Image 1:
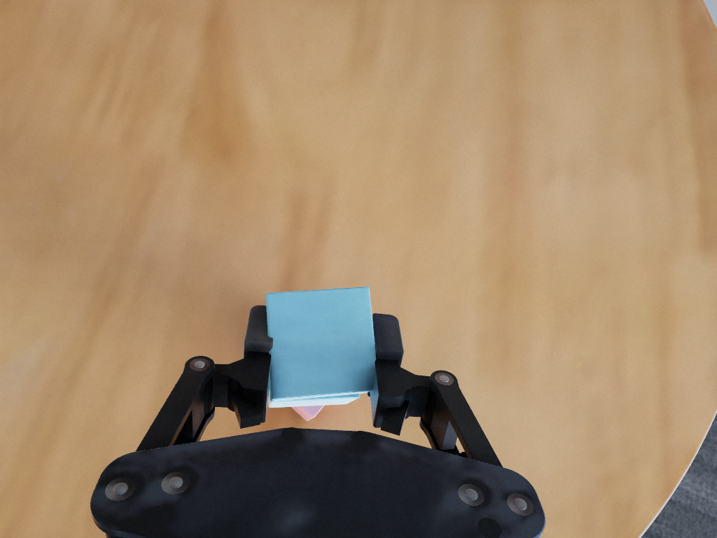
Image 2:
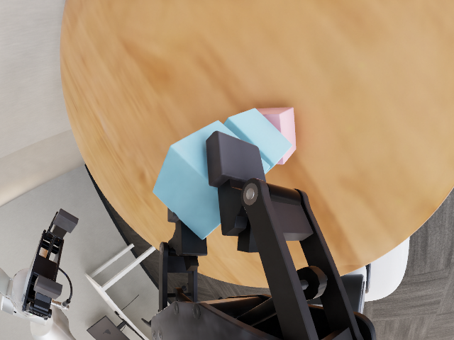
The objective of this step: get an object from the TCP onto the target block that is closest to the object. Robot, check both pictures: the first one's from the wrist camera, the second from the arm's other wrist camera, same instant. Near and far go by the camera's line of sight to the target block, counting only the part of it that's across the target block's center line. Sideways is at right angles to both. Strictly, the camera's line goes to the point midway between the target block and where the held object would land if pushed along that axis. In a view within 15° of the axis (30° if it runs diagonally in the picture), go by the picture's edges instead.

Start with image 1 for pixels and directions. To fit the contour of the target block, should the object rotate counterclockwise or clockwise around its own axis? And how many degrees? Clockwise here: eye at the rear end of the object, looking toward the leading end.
clockwise, 2°

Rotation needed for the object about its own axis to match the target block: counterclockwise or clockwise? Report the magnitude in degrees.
clockwise, 2°

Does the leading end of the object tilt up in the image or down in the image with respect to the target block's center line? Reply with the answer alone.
up

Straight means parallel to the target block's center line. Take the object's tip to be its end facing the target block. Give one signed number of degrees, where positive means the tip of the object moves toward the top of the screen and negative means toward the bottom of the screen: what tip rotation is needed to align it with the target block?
-4

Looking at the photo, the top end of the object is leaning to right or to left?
left

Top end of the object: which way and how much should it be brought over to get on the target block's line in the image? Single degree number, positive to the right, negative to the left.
2°

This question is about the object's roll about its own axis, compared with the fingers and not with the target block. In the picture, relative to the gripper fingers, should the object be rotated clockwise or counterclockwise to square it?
It should be rotated clockwise.

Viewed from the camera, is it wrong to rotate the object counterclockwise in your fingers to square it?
Yes
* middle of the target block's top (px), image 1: (314, 354)
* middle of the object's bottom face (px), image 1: (316, 351)
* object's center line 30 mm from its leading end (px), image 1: (322, 341)
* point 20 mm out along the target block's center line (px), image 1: (320, 344)
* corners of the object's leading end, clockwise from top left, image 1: (268, 309), (356, 303), (365, 393), (273, 401)
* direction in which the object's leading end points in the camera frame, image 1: [-0.13, 0.23, 0.96]
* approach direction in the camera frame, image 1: [-0.17, 0.29, 0.94]
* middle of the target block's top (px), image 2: (233, 160)
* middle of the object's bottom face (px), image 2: (227, 163)
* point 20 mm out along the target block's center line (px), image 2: (208, 178)
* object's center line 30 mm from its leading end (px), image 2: (187, 199)
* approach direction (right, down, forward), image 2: [0.52, -0.38, 0.76]
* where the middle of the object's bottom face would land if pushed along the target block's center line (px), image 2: (232, 160)
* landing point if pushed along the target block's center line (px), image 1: (314, 353)
